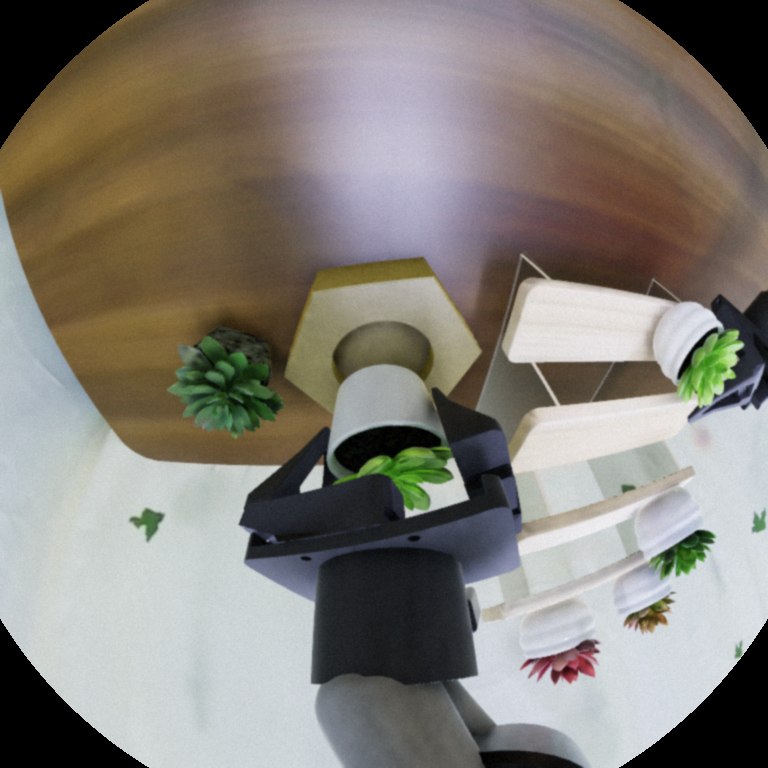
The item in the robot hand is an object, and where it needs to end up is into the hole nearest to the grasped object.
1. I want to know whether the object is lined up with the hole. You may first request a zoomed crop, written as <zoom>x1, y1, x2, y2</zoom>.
<zoom>280, 280, 550, 550</zoom>
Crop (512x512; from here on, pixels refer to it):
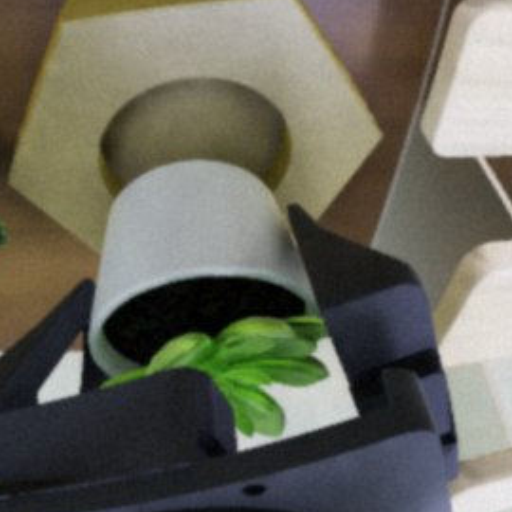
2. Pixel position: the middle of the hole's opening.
[195, 159]
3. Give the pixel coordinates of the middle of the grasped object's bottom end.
[192, 221]
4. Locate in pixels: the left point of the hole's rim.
[99, 172]
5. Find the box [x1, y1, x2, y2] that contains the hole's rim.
[98, 77, 291, 226]
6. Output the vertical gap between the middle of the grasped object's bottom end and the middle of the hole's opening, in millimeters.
11
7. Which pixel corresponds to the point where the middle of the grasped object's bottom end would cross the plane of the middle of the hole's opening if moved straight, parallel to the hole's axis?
[190, 200]
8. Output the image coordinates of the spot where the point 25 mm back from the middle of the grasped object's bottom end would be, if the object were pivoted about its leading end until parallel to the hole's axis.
[199, 277]
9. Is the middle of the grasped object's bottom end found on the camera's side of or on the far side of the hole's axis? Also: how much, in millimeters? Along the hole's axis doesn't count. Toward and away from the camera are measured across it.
19 mm to the far side
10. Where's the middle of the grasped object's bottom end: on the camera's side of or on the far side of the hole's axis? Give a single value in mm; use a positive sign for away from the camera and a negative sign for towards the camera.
19
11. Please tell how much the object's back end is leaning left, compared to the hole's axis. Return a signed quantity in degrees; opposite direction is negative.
0
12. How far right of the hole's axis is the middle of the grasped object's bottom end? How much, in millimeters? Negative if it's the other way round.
-4
